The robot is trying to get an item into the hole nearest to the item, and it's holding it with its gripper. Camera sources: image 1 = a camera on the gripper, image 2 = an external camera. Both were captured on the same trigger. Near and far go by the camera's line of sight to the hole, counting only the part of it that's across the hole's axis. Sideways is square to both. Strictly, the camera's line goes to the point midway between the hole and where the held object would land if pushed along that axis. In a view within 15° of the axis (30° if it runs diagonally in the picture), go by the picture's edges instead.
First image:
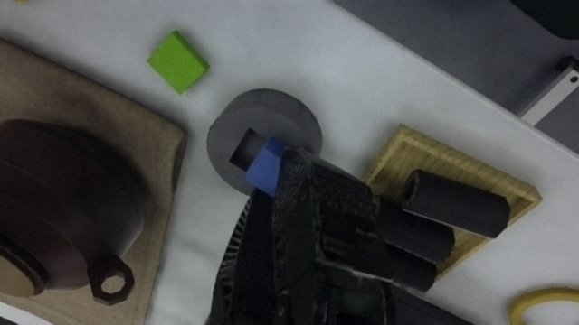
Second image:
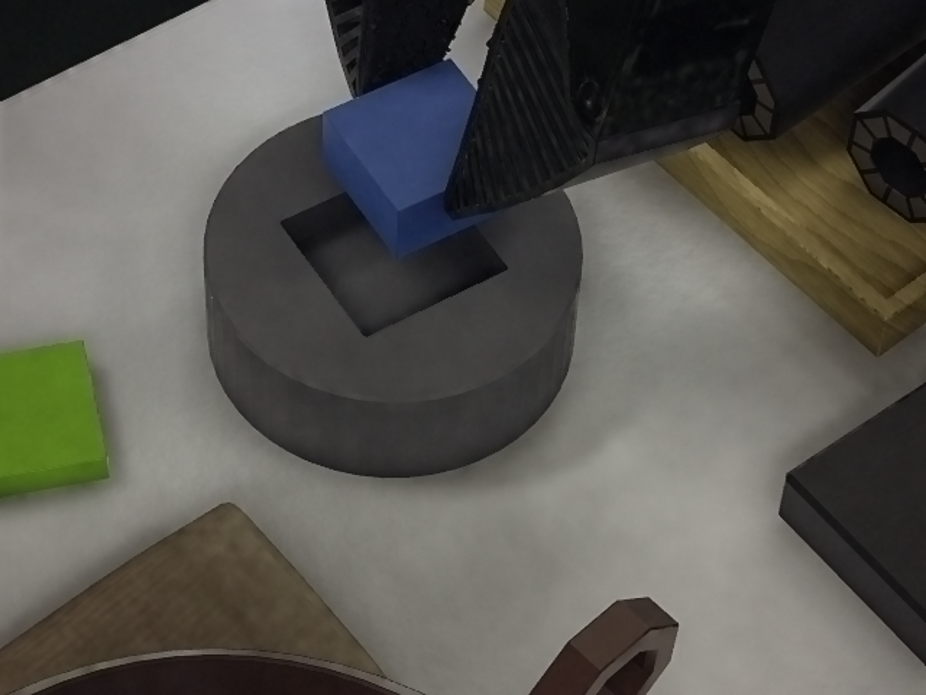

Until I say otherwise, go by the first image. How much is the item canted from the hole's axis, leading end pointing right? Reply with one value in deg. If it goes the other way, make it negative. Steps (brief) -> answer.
Leading end at (279, 163)
10 mm back along its center line: (275, 174)
If it were straight, that would be at (274, 175)
The difference has a component of 0.2 px right
At about 2.02 px/mm, that's 0.2 / 2.02 = 0.1 mm
Its tail end leans asin(0.1 / 10) = 1° that way, so its leading end points left
Answer: -1
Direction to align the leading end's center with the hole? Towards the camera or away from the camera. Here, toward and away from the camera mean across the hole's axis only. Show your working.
The first image: leading end at (279, 163), hole at (260, 158)
The second image: leading end at (423, 181), hole at (393, 245)
Let g be the gap along the axis, d the offset away from the first image's camera, and s the offset to the right in the first image
s ≈ 10.5 mm
In the first image it looks -2.4 mm out along the axis: 0.64 g + 0.77 d - 0.04 s = -2.4
In the second image it looks 10.5 mm out along the axis: 0.62 g - 0.59 d + 0.52 s = 10.5
Solving: g = 3.2 mm, d = -5.2 mm
Answer: Away
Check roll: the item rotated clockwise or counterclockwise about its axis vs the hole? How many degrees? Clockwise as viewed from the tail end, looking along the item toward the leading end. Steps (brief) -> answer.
Across its leading end, its midline runs from (260, 151) to (299, 175)
Matched to the hole, that would run from (259, 151) to (299, 175)
So it's rolled about 1° clockwise
Answer: Clockwise, 1 degree
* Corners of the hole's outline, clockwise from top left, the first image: (248, 127), (293, 155), (270, 186), (228, 161)
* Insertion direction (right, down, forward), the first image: [0.22, -0.58, 0.79]
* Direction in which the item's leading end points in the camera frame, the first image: [0.20, -0.57, 0.80]
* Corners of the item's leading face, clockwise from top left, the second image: (322, 160), (448, 106), (525, 202), (396, 260)
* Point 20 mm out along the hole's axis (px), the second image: (395, 165)
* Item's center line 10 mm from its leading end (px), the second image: (424, 140)
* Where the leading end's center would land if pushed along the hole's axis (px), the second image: (422, 194)
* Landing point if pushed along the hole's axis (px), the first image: (281, 159)
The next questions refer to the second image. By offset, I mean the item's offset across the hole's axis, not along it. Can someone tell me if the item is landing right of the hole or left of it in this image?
It's landing right of it.
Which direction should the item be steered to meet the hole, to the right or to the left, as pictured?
It should be steered to the left.
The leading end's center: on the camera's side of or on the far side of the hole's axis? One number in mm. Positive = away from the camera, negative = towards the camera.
+10.9
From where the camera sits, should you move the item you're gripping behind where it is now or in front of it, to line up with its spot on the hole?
In front
